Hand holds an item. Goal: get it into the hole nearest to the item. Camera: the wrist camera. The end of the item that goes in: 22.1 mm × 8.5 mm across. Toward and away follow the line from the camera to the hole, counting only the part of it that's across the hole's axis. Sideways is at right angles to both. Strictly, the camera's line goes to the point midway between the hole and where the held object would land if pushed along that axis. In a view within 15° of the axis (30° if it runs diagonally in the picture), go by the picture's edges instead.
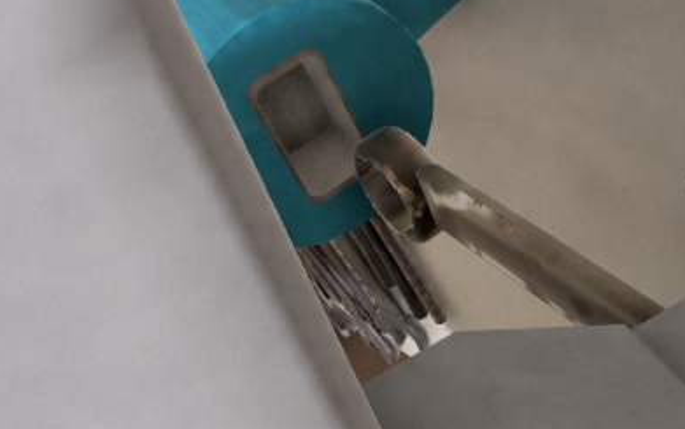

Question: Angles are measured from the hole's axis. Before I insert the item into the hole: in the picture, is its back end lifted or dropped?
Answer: Lifted
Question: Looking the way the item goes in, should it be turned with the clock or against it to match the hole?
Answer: Against it
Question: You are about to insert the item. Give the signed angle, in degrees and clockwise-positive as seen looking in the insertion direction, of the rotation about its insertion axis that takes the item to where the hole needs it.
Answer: -4°
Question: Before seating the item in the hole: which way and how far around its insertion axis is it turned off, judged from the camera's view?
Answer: clockwise 4°
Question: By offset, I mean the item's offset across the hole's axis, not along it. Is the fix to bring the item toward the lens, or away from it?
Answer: Toward the lens, 13.8 mm.
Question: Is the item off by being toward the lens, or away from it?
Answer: Away from the lens, 13.8 mm.
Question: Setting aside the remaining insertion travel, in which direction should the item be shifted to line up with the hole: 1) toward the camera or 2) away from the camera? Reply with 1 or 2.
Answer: 1
